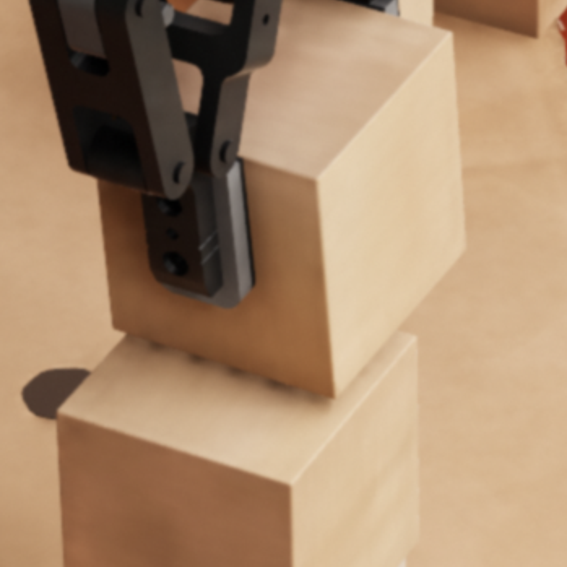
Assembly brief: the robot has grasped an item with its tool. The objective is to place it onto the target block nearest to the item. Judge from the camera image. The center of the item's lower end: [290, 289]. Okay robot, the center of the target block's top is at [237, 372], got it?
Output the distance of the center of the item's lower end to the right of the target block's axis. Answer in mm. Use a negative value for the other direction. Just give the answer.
12
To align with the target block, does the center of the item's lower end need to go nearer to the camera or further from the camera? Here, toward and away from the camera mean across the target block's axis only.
Nearer
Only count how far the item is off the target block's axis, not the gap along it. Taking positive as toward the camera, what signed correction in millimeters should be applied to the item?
+25 mm
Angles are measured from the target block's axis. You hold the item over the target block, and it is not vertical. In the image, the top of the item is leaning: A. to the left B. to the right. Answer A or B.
A
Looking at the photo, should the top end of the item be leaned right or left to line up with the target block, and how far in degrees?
Right, 3°
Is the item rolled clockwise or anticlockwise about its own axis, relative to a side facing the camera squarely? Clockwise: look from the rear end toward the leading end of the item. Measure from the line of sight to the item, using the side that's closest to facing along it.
Clockwise
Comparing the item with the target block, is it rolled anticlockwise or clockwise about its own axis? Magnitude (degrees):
2 deg clockwise
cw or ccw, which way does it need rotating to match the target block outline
ccw
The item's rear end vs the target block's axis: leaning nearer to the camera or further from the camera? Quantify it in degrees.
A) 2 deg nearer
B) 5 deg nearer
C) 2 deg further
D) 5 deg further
A
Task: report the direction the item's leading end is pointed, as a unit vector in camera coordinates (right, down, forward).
[0.08, 0.79, 0.61]
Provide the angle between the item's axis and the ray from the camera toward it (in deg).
52
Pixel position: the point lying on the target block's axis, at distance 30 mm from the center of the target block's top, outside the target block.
[234, 262]
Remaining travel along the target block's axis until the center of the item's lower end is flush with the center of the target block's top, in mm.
4 mm
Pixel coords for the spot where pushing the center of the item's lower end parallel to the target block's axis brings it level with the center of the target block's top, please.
[290, 303]
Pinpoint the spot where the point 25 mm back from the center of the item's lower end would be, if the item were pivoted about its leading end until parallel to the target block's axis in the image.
[288, 198]
